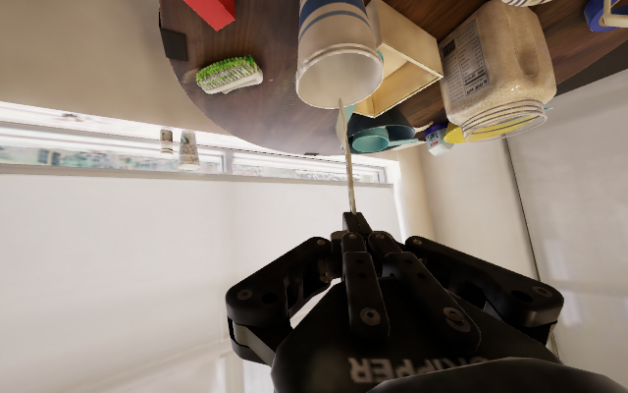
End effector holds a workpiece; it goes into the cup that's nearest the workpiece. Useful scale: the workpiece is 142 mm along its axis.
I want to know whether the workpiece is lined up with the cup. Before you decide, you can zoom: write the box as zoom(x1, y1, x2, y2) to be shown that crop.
zoom(260, 30, 460, 230)
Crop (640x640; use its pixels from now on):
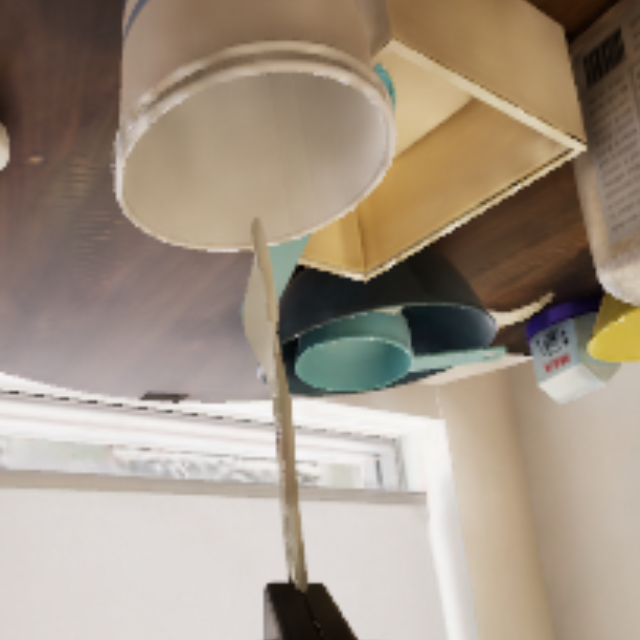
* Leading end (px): (259, 240)
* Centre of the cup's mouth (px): (251, 176)
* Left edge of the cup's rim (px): (123, 201)
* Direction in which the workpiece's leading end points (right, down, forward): [-0.02, -0.87, 0.49]
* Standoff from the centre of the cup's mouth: 19.5 mm
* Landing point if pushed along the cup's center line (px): (252, 183)
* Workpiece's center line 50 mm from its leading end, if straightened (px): (277, 392)
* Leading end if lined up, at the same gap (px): (257, 233)
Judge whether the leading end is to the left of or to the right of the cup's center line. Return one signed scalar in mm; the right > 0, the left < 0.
0.2
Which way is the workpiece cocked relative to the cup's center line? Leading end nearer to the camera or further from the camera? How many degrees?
Further, 22 deg
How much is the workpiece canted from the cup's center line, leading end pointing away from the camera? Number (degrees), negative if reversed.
22
